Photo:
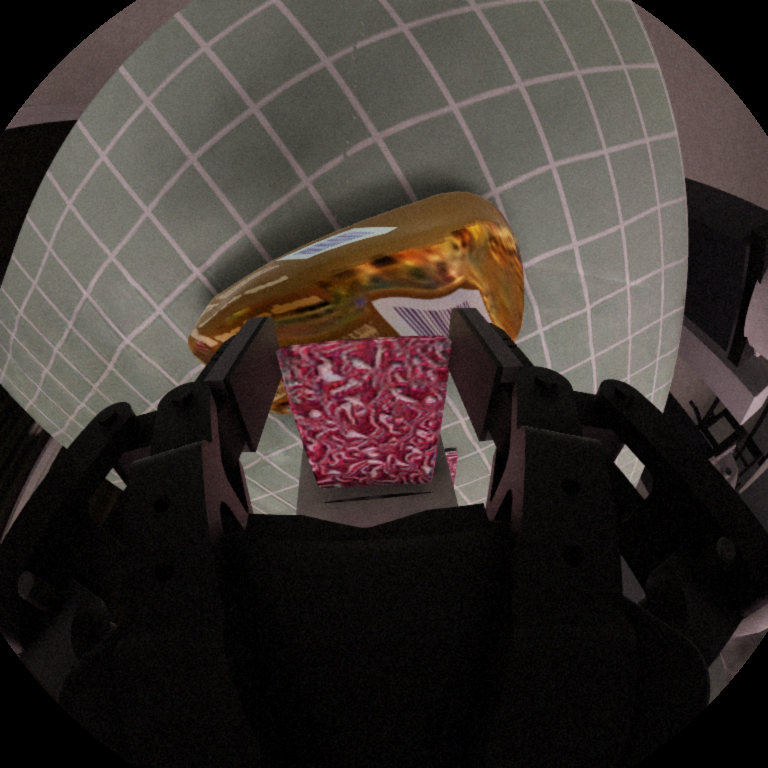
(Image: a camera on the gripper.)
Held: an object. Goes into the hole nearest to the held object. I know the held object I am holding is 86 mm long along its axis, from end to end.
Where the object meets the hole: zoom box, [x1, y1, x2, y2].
[220, 250, 490, 520]
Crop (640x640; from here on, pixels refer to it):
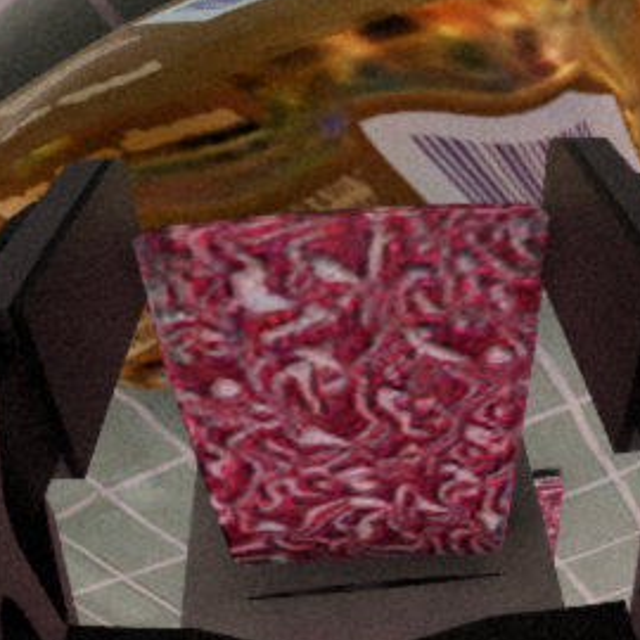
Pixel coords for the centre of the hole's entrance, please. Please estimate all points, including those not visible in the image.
(372, 585)
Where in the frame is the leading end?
(368, 560)
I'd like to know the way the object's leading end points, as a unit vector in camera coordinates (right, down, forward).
[0.03, 0.75, 0.66]
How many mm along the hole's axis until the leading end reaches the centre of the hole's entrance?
11 mm
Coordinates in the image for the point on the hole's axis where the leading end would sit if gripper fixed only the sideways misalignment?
(367, 560)
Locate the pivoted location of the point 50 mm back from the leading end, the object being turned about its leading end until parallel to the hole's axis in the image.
(338, 401)
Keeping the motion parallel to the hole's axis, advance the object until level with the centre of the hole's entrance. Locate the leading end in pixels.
(373, 585)
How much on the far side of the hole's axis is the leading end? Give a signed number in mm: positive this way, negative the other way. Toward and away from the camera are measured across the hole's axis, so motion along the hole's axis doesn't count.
0
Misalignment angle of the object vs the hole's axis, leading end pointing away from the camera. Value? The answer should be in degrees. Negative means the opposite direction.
1.2
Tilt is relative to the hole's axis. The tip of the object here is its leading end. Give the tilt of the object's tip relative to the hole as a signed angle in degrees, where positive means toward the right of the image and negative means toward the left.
-2.7°
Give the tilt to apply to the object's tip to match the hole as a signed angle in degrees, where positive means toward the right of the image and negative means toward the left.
+2.7°
